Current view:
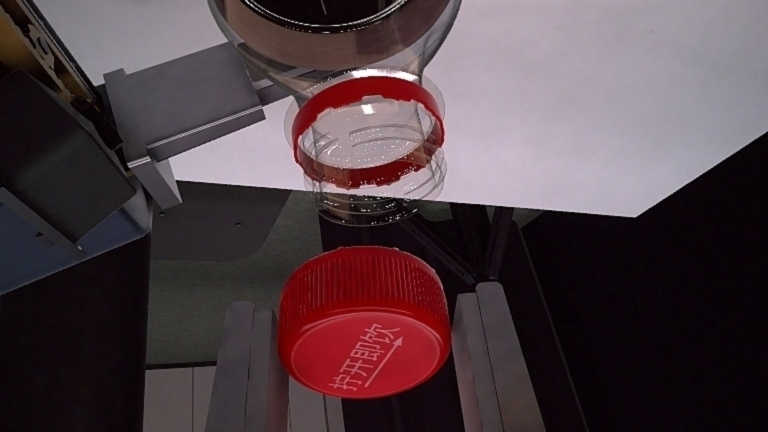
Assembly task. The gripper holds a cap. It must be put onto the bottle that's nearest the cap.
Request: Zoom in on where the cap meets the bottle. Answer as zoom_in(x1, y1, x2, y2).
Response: zoom_in(140, 80, 490, 430)
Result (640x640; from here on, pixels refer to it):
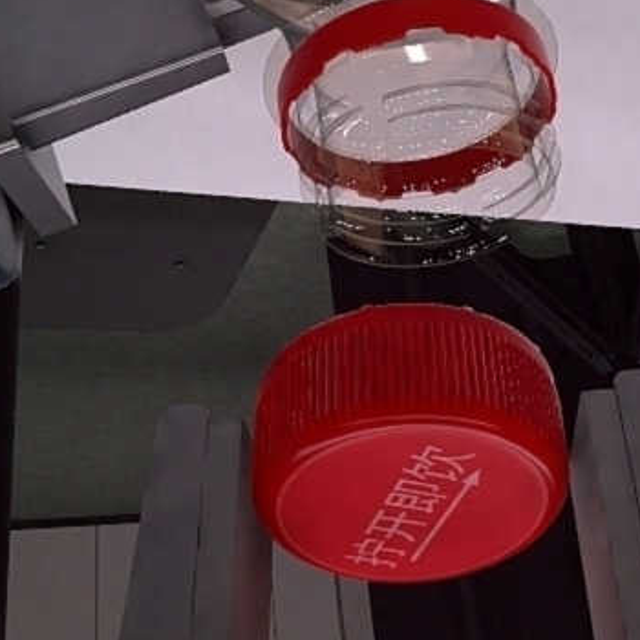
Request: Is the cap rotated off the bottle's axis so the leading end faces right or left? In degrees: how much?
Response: Right, 4°
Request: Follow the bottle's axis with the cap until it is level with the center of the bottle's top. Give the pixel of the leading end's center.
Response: [384, 254]
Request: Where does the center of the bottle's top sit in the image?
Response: [437, 210]
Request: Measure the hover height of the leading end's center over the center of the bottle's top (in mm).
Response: 17.2 mm
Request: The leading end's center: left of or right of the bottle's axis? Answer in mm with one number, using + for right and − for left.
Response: -6.3
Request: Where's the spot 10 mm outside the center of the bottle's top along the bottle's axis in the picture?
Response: [453, 297]
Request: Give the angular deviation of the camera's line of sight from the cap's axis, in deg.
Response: 52°
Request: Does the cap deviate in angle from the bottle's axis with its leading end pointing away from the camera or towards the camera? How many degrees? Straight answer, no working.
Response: Away, 19°
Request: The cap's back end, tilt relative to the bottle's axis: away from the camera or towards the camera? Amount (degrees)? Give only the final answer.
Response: Towards, 19°
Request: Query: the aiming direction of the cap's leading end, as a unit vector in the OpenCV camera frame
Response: [-0.07, -0.68, 0.73]
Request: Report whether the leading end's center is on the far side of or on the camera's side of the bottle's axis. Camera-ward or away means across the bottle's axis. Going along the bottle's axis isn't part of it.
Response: Far side
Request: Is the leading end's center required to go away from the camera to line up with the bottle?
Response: No
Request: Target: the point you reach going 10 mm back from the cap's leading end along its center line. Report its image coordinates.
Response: [411, 487]
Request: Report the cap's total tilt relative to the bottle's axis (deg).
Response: 19°
